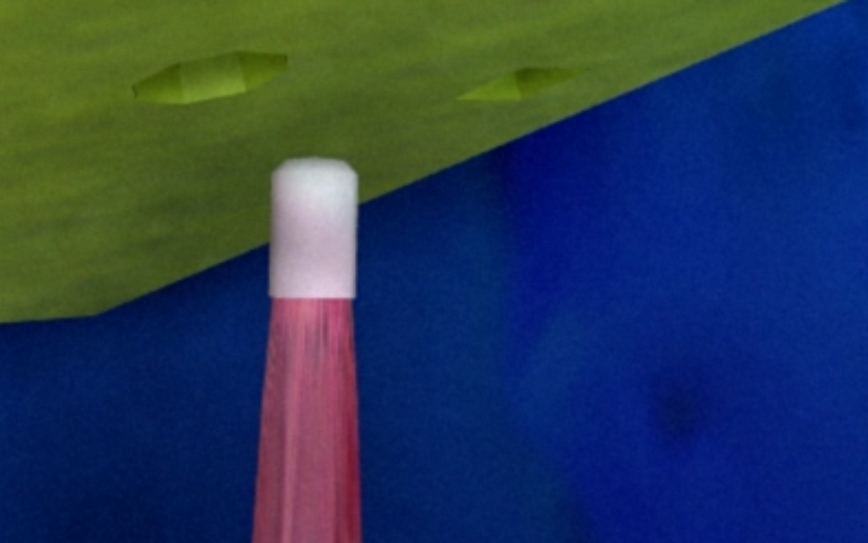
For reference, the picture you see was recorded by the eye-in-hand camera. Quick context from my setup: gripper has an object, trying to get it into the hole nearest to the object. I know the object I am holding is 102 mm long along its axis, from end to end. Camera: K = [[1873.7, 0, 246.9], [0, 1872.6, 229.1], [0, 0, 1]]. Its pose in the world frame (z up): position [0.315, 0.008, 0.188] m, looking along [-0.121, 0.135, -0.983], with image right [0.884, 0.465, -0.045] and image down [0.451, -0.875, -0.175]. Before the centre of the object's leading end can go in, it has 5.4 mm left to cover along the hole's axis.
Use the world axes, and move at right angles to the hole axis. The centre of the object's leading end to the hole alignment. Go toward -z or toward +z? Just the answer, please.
+z

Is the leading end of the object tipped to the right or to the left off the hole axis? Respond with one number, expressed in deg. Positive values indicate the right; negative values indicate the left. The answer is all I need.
13

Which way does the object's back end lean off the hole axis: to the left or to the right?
left

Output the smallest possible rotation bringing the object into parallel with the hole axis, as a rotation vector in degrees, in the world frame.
[-8, -6, 13]

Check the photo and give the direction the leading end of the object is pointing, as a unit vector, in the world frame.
[-0.43, 0.89, 0.17]

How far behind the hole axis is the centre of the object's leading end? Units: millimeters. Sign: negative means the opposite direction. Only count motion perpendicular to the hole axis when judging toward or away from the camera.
2

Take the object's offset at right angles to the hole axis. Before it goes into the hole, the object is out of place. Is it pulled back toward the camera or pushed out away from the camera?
Pushed out

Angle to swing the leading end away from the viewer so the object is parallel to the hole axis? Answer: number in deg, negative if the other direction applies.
10

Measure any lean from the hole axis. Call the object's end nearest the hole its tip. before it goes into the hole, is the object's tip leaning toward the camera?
yes

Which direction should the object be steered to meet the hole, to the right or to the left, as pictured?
It should be steered to the left.

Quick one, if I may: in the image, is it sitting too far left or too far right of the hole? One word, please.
right

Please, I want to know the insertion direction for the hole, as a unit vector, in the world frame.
[-0.63, 0.78, 0.00]

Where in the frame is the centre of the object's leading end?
[315, 157]

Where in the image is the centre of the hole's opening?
[210, 78]

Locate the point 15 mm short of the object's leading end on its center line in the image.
[309, 410]

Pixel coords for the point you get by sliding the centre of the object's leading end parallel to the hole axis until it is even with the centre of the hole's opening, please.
[296, 70]

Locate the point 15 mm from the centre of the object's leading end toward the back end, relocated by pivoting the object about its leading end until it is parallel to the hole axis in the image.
[367, 405]
